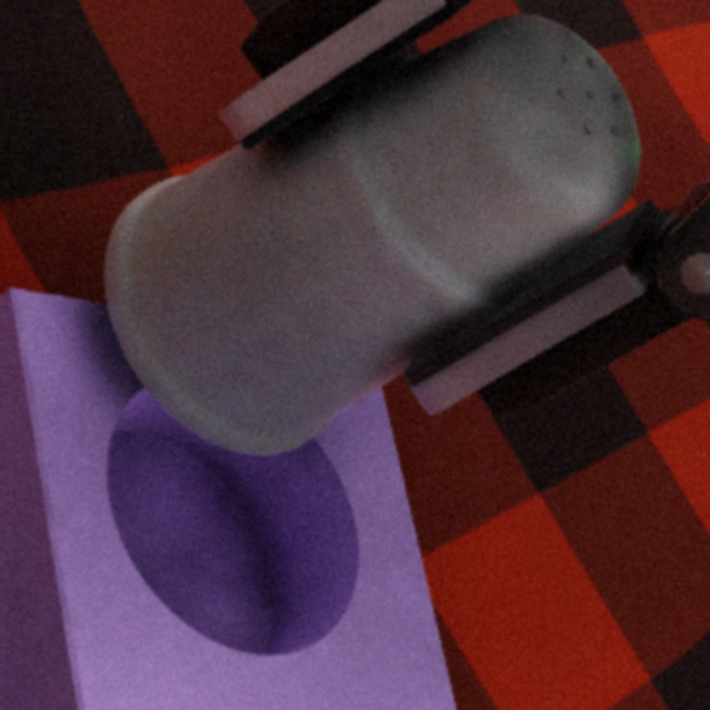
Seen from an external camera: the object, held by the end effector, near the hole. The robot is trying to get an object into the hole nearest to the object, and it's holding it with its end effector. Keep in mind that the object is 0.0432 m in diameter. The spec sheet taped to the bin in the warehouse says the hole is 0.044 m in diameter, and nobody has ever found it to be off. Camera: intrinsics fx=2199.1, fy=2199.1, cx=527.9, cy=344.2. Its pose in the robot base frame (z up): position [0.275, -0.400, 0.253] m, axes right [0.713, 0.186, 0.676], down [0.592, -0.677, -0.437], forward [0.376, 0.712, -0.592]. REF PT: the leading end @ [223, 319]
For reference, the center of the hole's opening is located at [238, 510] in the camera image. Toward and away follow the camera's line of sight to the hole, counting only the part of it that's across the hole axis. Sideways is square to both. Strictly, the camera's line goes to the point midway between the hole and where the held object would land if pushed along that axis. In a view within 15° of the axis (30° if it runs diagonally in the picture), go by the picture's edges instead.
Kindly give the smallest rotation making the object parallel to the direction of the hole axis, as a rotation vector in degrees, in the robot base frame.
[-2, -4, 0]
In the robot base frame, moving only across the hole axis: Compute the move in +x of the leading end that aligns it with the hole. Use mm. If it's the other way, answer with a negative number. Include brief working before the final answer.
Move down in the image ≈ 23.6 mm, along [0.91, -0.41, 0.00]
Move away from the camera ≈ -13.9 mm, along [0.41, 0.91, 0.00]
x: 23.6 × 0.91 + -13.9 × 0.41 = 15.8 mm
So: +15.8
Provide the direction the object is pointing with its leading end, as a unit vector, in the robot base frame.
[-0.07, 0.03, -1.00]
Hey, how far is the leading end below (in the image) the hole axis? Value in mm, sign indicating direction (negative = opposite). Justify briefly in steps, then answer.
Leading end at [223, 319], hole at [238, 510]
Gap along the axis ≈ 6.2 mm
Pushed straight in, it lands at [198, 337]
Its miss has a component of 164.1 px up in the image
Scale that way ≈ 6.95 px/mm
Offset = 164.1 / 6.95 = 23.6 mm
So: -23.6
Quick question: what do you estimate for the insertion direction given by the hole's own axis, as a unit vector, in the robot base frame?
[0.00, 0.00, -1.00]
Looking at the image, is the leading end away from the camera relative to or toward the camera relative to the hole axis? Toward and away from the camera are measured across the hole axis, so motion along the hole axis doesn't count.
Away
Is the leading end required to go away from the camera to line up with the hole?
No
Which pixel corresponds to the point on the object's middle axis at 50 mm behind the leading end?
[464, 172]
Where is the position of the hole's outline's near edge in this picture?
[144, 582]
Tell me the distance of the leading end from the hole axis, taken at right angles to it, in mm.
27.4 mm
